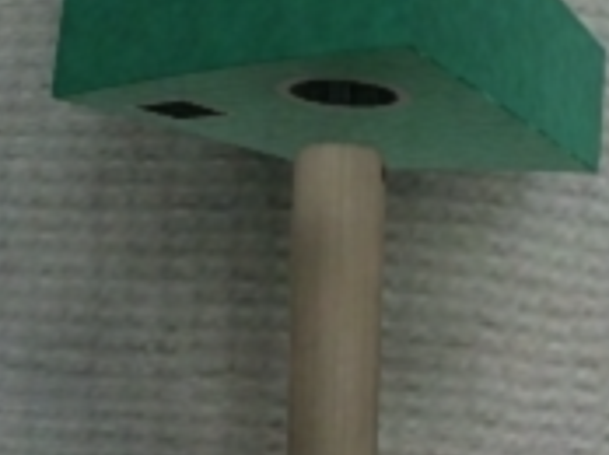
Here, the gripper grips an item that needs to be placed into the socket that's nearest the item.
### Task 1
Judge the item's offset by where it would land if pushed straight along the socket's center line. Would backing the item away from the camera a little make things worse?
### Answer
No
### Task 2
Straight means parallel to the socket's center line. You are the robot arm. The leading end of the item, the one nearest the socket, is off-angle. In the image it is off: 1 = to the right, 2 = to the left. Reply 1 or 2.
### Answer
2
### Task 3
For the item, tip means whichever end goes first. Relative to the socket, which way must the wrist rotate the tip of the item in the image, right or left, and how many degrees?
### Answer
Right, 3 degrees
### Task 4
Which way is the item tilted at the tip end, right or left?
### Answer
Left
